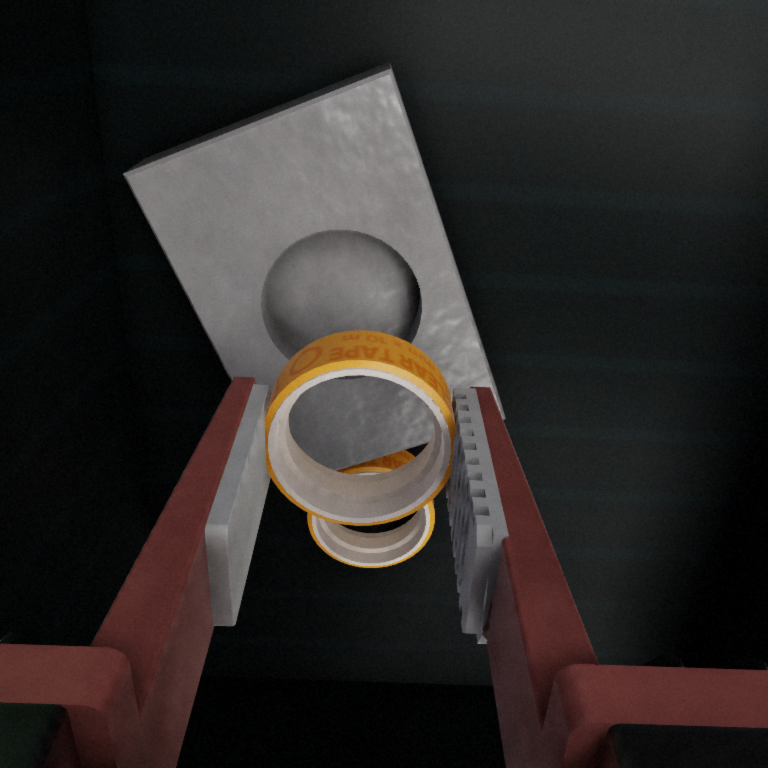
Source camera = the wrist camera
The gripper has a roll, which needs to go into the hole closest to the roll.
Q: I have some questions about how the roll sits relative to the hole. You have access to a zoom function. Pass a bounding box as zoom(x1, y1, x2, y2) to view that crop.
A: zoom(130, 130, 590, 590)
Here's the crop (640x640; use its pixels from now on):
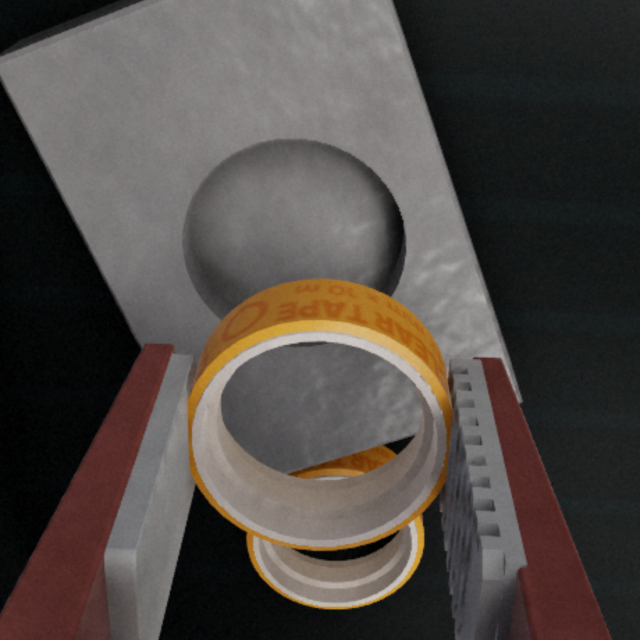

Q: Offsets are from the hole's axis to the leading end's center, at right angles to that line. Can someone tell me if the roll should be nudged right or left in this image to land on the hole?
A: It should be nudged left.

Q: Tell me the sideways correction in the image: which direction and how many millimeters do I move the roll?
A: Left, 5.9 mm

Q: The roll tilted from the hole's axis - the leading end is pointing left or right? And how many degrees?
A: 0.4 degrees right

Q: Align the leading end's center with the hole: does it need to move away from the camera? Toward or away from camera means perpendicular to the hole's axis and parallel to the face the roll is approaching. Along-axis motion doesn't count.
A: No

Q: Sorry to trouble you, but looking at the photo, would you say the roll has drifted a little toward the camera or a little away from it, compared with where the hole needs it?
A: away
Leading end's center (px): (322, 391)
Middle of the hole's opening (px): (294, 248)
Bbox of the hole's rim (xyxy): [182, 139, 405, 346]
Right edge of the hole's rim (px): (405, 258)
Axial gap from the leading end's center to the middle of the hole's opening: 30.7 mm
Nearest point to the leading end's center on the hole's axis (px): (283, 335)
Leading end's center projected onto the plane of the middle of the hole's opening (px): (326, 296)
